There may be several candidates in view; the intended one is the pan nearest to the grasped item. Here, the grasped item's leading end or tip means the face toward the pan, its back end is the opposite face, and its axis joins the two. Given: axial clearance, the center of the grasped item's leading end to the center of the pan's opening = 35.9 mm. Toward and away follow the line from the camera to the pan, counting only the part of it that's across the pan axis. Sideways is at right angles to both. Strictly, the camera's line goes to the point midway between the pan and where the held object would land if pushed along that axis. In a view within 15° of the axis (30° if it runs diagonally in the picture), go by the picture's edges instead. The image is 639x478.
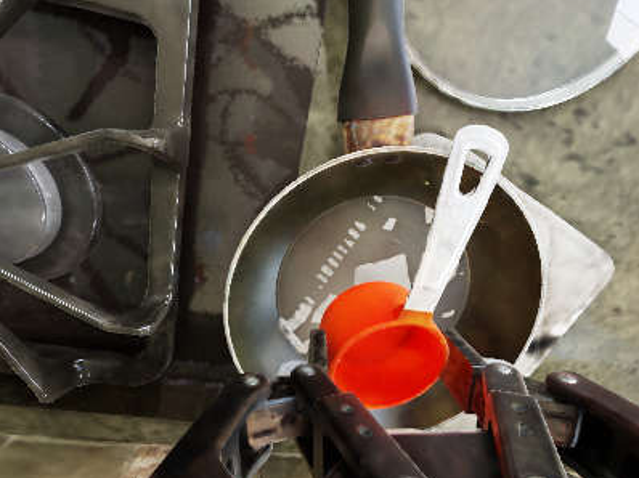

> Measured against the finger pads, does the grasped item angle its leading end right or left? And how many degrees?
left, 8°
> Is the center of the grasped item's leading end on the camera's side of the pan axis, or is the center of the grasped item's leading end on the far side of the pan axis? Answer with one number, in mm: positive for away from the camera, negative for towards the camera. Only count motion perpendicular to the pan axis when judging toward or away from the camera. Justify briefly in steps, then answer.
Leading end at (368, 322), pan at (388, 318)
Gap along the axis ≈ 35.9 mm
Pushed straight in, it lands at (356, 293)
Its miss has a component of 36.4 px towards the camera
Scale that way ≈ 1.44 px/mm
Offset = 36.4 / 1.44 = 25.3 mm
Answer: -25.3
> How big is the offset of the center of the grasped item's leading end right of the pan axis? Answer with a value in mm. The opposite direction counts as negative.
-10.5
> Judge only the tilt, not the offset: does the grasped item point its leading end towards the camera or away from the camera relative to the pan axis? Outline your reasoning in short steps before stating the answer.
If it were straight, the grasped item would be seen about 31° from end-on
It's seen about 43° from end-on
Its back end leans 43 - 31 = 12° away from the camera, so its leading end points towards the camera
Answer: towards
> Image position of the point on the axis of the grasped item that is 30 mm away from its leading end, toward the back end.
(388, 365)
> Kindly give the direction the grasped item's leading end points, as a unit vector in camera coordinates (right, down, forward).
[-0.17, -0.54, 0.82]
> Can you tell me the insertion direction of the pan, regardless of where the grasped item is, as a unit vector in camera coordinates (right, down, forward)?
[-0.09, -0.37, 0.93]
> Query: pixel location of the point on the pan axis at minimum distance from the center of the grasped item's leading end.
(406, 349)
